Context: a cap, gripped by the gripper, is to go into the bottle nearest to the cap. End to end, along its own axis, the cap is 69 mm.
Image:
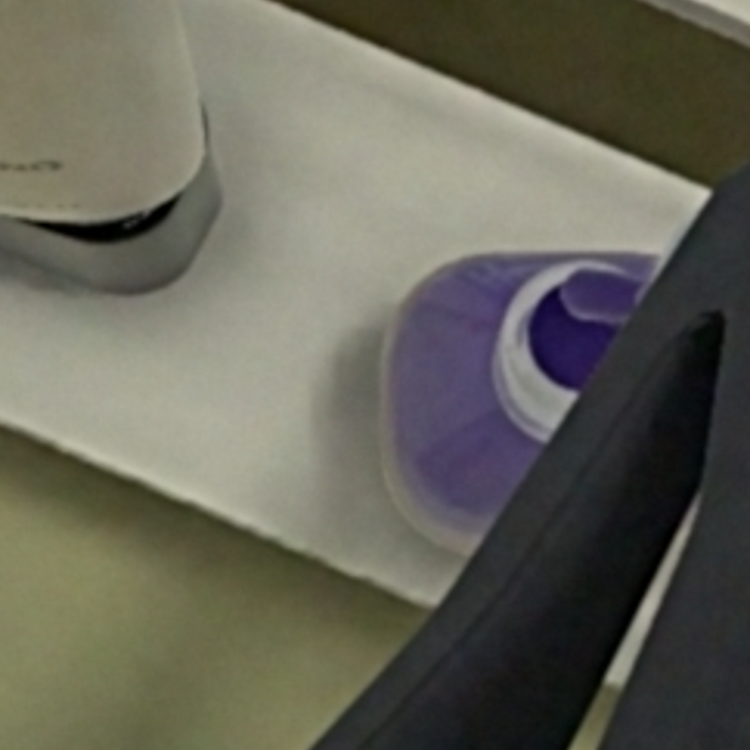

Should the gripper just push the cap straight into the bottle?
Not yet. Tilt the cap's rear end 23° to the left and 14° toward the top of the picture, pivoting on its leading end. Shift the cap 2.8 mm toward the bottom of the picture. Then push it straight in.
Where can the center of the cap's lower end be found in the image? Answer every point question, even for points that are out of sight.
(577, 291)
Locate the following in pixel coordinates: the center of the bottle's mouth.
(586, 334)
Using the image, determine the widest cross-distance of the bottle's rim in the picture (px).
115 px
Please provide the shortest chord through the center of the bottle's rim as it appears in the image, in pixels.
112 px
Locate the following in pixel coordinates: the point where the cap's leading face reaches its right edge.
(600, 291)
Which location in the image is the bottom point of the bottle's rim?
(584, 391)
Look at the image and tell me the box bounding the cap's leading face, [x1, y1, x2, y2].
[554, 266, 600, 316]
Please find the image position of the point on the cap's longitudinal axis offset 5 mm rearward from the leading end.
(606, 295)
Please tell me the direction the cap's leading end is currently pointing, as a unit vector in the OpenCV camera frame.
[-0.50, 0.03, 0.87]
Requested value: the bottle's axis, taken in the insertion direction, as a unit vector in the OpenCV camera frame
[-0.13, 0.31, 0.94]
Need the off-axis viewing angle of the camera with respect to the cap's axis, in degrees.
26°
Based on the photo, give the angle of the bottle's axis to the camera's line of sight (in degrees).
12°
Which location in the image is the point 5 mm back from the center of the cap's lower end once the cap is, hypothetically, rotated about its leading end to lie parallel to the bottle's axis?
(582, 276)
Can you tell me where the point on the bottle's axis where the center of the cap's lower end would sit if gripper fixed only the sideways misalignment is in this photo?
(588, 327)
